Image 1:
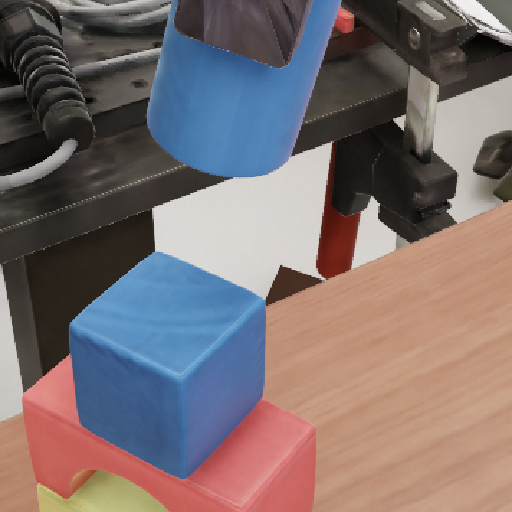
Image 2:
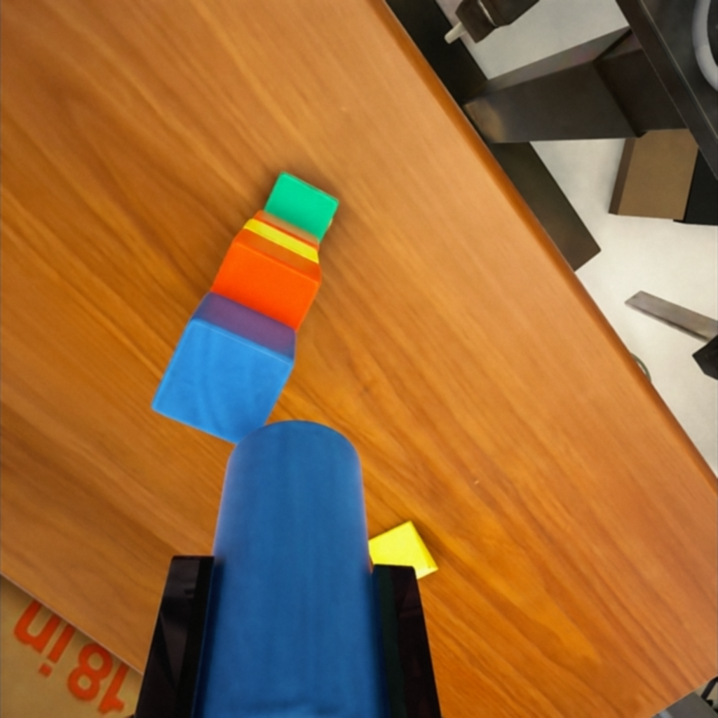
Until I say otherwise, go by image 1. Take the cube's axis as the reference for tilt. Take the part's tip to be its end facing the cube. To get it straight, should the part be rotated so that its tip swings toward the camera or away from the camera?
Toward the camera
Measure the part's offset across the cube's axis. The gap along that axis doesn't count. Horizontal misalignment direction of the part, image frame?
right
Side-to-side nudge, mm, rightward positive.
-11.4 mm
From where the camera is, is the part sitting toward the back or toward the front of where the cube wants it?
back
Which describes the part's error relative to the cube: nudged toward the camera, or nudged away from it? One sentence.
It's nudged away from the camera.
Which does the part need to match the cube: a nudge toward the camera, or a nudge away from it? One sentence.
It needs a nudge toward the camera.
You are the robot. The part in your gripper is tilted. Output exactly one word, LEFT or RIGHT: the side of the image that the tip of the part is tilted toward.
LEFT
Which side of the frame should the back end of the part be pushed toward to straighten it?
Left
